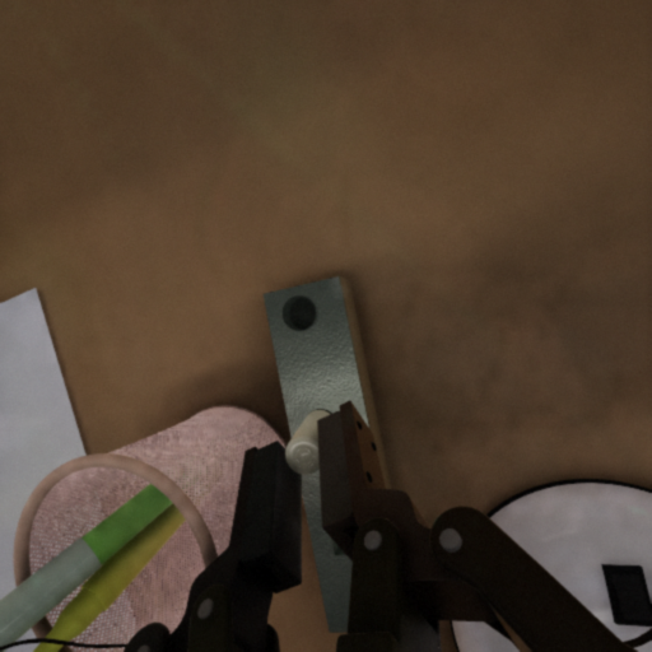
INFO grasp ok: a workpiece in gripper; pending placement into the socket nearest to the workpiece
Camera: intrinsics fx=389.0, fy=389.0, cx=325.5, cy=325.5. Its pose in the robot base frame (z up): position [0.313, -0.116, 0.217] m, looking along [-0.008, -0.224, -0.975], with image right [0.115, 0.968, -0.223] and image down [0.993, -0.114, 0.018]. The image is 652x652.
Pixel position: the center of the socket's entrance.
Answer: [321, 426]

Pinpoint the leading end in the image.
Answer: [320, 425]

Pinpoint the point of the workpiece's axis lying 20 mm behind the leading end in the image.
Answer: [312, 439]

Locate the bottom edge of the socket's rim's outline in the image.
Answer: [321, 444]

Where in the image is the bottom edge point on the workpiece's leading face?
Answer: [320, 441]

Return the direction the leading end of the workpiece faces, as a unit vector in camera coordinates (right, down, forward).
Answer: [0.14, -0.04, 0.99]

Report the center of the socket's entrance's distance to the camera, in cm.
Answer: 19.9 cm

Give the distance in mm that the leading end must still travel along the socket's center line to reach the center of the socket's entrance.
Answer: 8.8 mm

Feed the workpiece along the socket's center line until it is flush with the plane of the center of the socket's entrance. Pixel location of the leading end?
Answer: [324, 420]

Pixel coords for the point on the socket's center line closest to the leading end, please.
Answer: [317, 431]

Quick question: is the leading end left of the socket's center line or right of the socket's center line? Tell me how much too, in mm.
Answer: 1.4 mm right

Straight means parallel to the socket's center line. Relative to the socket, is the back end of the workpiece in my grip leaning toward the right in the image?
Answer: Yes

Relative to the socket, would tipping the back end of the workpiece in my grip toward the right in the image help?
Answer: No

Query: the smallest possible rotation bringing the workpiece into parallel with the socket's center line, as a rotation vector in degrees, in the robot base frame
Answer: [5, -2, 0]

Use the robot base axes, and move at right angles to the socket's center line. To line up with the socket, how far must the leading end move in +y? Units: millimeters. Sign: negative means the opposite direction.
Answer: -1.8

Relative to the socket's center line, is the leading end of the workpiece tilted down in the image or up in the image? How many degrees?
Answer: 1° up

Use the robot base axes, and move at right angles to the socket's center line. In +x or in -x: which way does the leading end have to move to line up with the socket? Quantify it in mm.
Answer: 2.8 mm +x

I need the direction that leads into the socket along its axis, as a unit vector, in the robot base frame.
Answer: [0.00, 0.00, -1.00]

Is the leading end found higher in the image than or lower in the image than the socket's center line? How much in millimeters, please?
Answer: 3.0 mm higher

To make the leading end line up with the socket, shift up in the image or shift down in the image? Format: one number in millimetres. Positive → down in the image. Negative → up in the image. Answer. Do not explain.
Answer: 3.0
